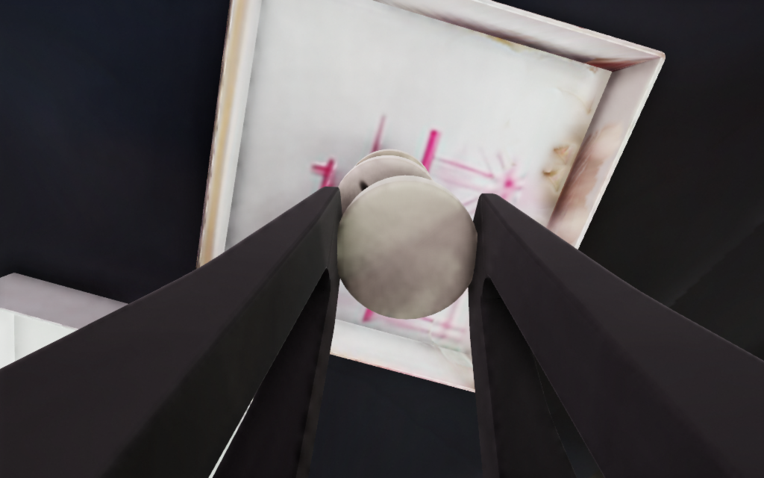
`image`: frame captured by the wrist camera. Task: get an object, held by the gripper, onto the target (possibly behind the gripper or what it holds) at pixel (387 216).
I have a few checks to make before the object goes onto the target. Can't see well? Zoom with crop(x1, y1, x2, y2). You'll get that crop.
crop(240, 60, 520, 340)
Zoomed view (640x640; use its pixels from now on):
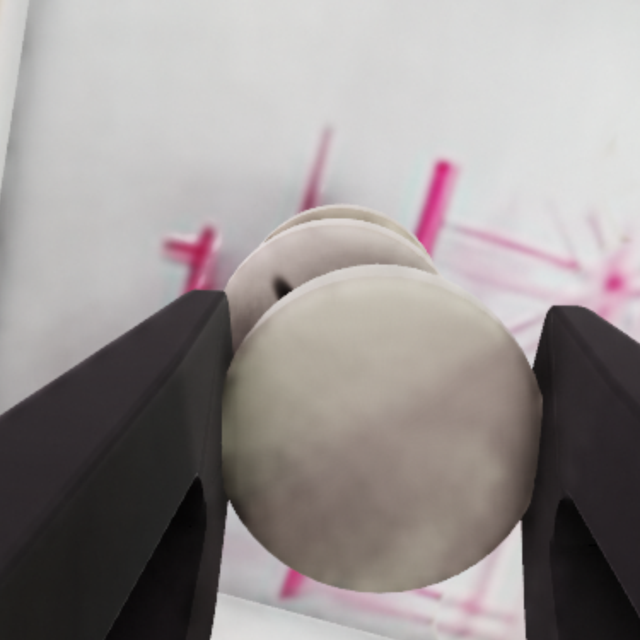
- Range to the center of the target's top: 8.4 cm
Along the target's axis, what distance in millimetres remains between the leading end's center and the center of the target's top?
Hard to tell from nearly end-on: roughly 6 to 17 mm. A look from the side would settle it.
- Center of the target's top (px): [335, 357]
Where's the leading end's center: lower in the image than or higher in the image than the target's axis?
Lower
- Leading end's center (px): [377, 410]
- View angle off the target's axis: 13°
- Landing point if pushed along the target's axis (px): [376, 381]
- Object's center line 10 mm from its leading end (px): [378, 444]
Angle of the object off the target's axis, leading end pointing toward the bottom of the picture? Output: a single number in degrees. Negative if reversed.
+1
